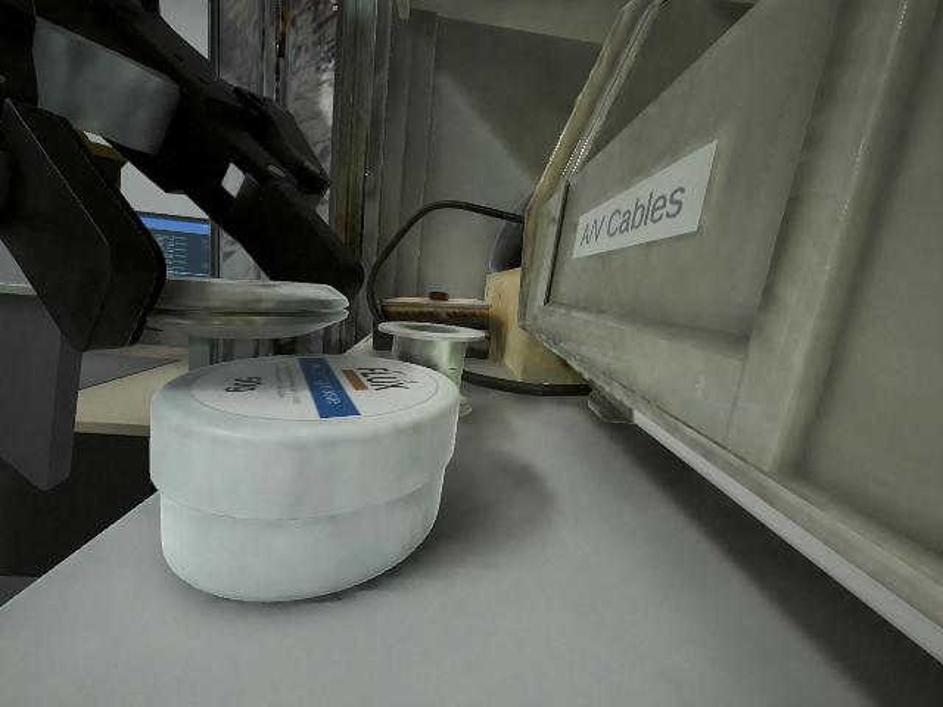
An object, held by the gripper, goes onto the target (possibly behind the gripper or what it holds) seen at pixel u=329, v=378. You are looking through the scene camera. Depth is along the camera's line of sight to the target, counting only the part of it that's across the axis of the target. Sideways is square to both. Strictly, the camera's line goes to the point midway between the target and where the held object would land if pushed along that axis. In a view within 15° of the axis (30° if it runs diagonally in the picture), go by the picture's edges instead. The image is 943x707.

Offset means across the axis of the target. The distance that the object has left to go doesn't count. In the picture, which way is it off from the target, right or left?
left

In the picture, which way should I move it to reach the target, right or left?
right

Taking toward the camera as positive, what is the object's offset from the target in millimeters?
-12 mm

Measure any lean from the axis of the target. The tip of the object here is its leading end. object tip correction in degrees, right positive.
-2

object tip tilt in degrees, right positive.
2
